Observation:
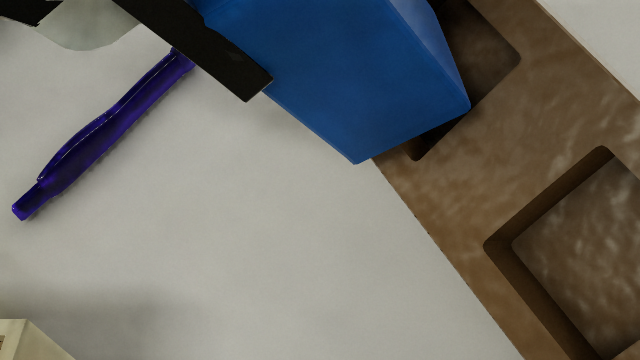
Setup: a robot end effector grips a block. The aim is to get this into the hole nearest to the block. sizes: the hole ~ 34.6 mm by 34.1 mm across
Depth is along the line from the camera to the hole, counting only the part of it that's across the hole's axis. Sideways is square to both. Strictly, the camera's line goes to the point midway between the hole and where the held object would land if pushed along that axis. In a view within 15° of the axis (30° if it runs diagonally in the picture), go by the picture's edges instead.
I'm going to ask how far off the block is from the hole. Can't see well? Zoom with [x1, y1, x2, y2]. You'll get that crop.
[230, 0, 580, 350]
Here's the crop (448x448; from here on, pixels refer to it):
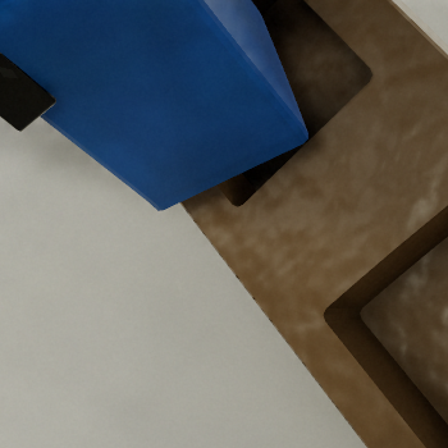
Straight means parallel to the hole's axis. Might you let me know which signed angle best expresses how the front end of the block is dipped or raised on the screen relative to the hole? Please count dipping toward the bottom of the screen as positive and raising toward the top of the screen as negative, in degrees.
+16°
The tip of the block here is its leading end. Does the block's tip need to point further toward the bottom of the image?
No
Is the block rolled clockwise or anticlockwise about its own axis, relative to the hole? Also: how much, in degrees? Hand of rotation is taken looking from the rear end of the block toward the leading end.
clockwise, 16°
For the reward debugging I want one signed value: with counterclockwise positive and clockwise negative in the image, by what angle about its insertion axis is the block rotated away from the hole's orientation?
-16°
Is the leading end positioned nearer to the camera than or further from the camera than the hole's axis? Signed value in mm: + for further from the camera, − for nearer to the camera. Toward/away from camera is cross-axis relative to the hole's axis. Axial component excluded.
0.9
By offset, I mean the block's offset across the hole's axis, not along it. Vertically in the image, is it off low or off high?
Low
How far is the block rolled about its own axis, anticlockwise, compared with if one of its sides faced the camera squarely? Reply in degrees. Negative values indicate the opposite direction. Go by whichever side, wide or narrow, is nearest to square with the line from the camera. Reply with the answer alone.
-20
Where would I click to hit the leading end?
(209, 110)
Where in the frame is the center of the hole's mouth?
(246, 79)
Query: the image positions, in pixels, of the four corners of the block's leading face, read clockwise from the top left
(122, 83), (260, 7), (312, 140), (157, 215)
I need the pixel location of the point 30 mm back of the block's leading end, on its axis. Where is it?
(127, 23)
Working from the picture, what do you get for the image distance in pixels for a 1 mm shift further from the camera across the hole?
4.8
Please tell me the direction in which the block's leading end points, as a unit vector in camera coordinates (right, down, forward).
[0.50, 0.34, 0.79]
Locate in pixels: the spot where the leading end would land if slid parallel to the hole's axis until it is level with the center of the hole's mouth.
(227, 116)
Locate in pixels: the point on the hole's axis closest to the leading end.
(229, 72)
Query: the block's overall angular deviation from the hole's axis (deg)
17°
